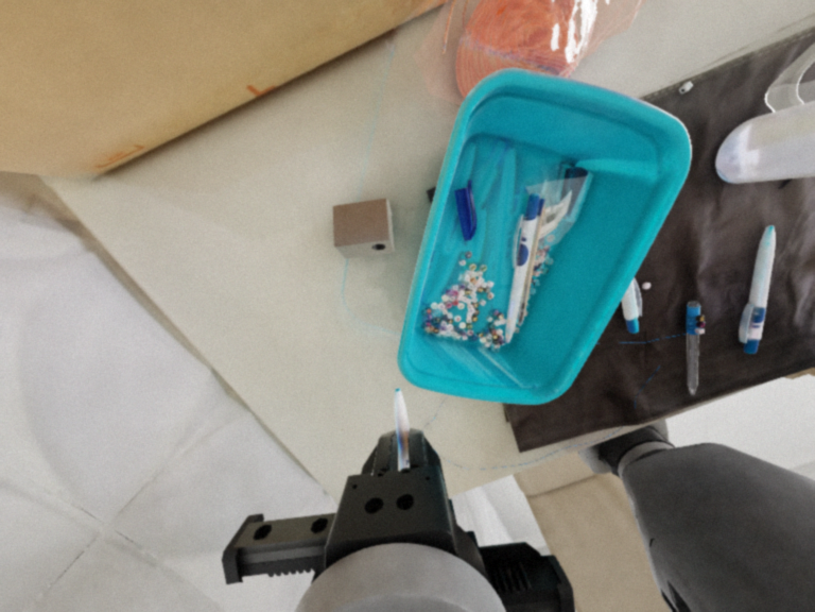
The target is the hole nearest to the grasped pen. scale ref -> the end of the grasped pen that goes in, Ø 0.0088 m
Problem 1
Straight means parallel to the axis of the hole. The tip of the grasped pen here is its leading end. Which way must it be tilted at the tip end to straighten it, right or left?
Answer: right

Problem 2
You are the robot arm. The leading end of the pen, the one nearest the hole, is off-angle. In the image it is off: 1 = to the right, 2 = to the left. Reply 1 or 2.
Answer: 2

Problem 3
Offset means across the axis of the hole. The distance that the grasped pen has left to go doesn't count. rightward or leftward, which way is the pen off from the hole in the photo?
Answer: rightward

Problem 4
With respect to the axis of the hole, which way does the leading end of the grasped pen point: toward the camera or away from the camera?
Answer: toward

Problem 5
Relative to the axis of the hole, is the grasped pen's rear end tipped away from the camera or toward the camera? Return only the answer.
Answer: away

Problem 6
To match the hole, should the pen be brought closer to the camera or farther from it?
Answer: Closer

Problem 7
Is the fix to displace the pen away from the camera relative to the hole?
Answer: No
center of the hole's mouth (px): (378, 247)
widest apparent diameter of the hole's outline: 14 px
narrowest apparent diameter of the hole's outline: 6 px
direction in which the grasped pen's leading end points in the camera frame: [-0.11, -0.99, -0.03]
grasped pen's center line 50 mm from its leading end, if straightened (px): (403, 470)
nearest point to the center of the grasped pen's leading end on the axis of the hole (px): (388, 390)
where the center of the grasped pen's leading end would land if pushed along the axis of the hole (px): (386, 250)
